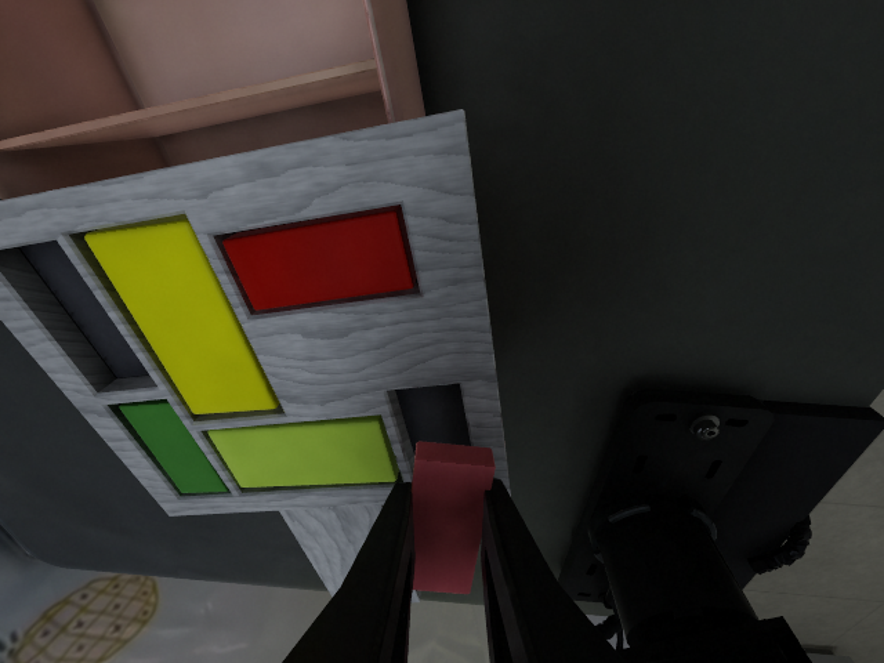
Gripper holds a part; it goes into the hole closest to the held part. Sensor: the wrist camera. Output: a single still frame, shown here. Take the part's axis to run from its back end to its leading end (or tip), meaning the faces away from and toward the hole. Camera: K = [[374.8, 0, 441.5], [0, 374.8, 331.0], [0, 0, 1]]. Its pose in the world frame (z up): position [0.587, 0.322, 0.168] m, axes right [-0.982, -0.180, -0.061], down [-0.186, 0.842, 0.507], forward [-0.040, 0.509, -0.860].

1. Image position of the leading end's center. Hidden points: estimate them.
(444, 509)
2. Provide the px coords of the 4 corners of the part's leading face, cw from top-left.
(416, 439), (492, 446), (468, 570), (403, 564)
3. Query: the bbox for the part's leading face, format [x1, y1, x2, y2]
[403, 439, 492, 570]
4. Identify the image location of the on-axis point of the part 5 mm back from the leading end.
(444, 524)
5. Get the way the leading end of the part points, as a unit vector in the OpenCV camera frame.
[0.00, -0.34, 0.94]
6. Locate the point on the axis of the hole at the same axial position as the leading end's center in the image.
(430, 502)
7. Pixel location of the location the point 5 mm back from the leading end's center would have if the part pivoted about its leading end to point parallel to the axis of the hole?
(443, 527)
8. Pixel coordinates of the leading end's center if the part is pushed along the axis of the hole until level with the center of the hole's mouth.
(448, 451)
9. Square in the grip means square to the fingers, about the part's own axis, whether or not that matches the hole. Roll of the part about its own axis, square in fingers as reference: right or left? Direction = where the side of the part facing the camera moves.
Right
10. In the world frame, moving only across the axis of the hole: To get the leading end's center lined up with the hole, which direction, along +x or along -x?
+x
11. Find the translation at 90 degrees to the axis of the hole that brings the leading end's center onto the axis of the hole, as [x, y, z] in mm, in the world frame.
[4.1, -2.0, 0.0]
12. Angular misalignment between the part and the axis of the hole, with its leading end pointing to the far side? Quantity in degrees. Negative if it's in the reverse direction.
11
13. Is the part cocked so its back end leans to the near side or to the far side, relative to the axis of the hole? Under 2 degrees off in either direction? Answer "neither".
Near side
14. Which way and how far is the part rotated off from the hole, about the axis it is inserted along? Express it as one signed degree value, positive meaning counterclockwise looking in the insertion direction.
-16°
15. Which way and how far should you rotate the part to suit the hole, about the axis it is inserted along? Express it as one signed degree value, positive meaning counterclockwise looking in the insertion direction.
+16°
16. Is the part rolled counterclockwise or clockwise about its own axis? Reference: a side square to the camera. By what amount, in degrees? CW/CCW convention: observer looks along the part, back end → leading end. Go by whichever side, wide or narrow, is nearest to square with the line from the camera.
7 degrees clockwise
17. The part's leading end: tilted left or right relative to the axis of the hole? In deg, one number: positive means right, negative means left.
-3
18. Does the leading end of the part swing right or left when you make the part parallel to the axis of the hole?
Right
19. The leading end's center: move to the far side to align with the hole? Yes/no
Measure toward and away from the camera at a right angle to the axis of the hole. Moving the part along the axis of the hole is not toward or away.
No
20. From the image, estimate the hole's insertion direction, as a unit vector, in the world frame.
[0.00, 0.00, -1.00]
